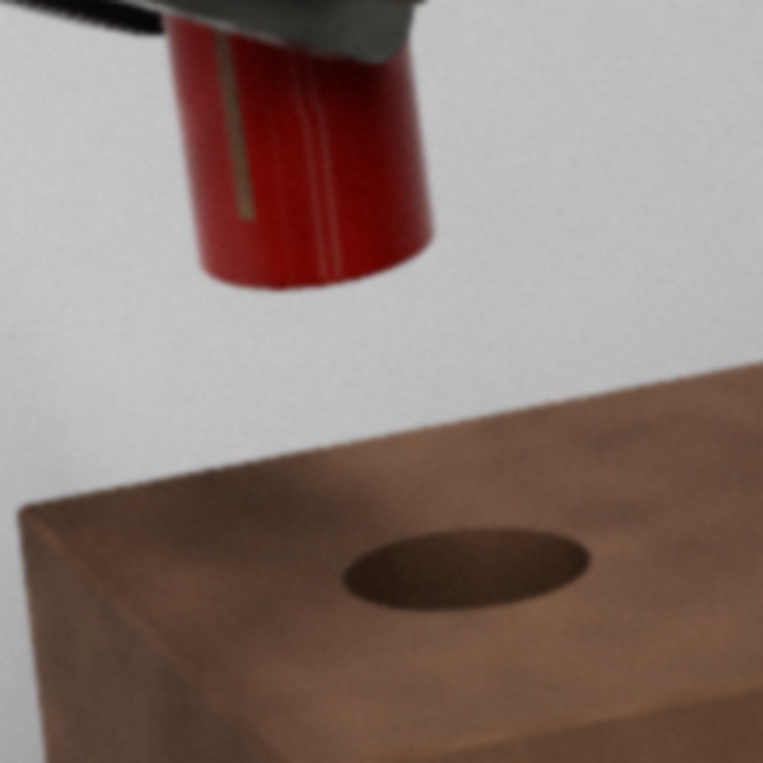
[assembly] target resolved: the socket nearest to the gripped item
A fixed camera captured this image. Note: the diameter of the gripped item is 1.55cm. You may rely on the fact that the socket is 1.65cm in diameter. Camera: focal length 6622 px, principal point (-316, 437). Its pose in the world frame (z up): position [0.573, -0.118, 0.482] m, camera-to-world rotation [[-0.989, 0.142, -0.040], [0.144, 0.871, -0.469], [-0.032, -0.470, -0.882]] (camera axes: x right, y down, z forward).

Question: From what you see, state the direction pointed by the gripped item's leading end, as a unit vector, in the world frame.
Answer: [-0.04, 0.68, -0.74]

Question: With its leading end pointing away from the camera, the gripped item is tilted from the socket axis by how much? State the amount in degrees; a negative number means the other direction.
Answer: 3

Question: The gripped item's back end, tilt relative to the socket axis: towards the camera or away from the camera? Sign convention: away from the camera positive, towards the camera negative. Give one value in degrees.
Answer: -3

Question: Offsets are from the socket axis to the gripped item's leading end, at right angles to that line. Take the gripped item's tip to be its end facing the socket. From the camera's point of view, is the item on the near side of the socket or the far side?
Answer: The near side.

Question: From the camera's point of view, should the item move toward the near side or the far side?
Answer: Toward the far side.

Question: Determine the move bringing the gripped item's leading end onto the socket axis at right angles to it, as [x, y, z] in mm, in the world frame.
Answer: [-8.7, -4.5, -4.5]

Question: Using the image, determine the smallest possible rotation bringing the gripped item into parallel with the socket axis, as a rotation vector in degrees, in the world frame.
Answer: [2, -2, -2]

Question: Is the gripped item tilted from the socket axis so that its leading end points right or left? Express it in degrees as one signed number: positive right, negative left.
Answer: 2

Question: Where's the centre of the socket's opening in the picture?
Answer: (465, 569)

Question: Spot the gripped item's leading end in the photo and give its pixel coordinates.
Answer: (317, 250)

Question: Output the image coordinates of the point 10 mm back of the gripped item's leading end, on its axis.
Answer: (296, 104)

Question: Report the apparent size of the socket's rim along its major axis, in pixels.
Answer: 248

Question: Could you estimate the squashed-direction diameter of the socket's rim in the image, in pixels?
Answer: 80

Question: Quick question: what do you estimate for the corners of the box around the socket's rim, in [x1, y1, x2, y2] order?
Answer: [343, 528, 590, 611]

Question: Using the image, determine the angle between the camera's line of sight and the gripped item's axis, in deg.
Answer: 71

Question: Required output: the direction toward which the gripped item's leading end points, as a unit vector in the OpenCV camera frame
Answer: [0.17, 0.93, 0.33]

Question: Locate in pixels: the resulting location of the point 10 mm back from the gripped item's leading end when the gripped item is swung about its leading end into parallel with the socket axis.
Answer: (302, 101)

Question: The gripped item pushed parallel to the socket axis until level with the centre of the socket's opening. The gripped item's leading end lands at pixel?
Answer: (354, 617)
